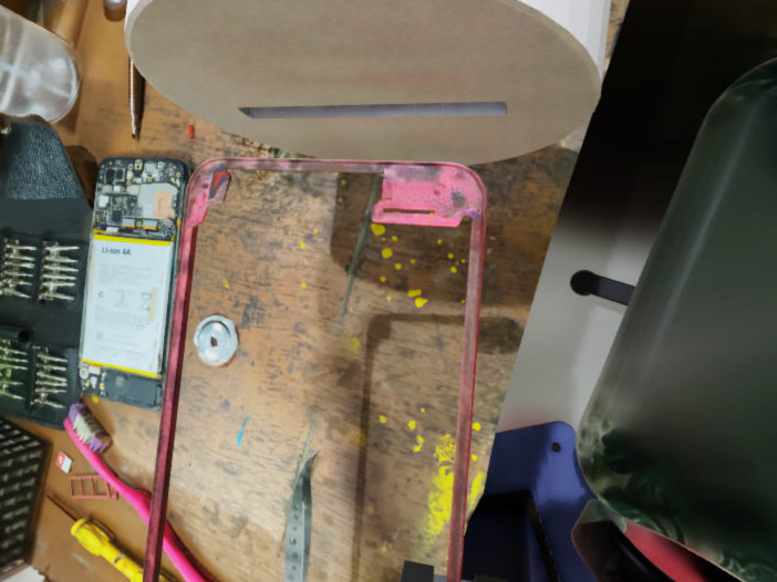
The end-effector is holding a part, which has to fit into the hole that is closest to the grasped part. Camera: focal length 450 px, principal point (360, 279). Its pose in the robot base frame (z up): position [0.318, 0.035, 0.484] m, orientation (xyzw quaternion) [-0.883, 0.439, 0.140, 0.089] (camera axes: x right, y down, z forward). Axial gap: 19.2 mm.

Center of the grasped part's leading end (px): (332, 161)
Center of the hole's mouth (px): (362, 111)
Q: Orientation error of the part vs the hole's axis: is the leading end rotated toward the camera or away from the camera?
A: Away
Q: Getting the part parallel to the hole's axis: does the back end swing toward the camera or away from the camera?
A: Away
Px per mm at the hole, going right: 3.5
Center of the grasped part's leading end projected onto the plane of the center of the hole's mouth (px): (341, 84)
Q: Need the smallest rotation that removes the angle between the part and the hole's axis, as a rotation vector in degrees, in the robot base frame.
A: [2, -3, -3]
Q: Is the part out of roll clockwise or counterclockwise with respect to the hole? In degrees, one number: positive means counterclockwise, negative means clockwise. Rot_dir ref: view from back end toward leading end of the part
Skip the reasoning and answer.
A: -8
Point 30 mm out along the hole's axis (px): (350, 216)
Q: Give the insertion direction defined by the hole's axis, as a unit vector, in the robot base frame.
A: [0.86, 0.51, 0.00]
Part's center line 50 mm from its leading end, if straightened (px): (310, 362)
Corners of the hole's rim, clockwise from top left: (235, 107), (506, 101), (507, 115), (251, 118)
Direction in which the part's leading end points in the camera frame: [0.09, -0.99, 0.06]
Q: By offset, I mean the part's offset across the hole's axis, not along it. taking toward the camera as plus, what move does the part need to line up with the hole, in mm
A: -15.9 mm
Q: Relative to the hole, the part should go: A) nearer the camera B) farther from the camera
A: B
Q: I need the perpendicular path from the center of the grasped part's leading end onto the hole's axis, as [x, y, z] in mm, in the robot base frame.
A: [-0.2, 0.3, -17.1]
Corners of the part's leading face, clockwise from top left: (203, 154), (470, 160), (469, 168), (215, 162)
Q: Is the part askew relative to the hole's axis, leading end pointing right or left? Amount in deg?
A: Left, 1°
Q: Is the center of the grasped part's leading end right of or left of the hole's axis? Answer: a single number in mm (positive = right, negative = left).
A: -6.3
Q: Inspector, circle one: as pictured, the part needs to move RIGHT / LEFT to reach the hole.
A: Right
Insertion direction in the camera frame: [0.11, -0.99, 0.00]
